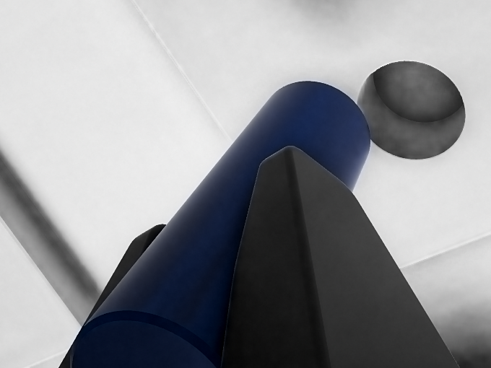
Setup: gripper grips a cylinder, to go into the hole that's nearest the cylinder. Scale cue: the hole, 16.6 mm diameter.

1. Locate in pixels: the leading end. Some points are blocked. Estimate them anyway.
x=314, y=132
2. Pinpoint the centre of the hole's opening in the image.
x=409, y=111
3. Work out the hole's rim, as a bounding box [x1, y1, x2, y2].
[357, 61, 464, 159]
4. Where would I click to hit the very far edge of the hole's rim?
x=389, y=153
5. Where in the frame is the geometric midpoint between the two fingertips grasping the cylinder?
x=237, y=217
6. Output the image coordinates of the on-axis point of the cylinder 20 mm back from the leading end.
x=269, y=206
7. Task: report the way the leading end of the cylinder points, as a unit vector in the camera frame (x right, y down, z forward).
[0.33, -0.30, 0.90]
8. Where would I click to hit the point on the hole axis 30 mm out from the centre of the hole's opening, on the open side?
x=374, y=215
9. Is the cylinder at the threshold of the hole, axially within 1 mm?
No
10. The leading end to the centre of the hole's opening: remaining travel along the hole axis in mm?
15.9 mm
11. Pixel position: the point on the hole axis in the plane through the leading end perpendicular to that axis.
x=393, y=159
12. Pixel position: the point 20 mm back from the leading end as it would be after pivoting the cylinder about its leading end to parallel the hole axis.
x=270, y=208
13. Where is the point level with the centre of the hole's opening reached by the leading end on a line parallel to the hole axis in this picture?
x=340, y=88
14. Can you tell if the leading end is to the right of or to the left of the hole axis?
Left
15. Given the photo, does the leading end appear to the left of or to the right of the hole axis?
Left
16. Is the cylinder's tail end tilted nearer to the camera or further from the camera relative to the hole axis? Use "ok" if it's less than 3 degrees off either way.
ok
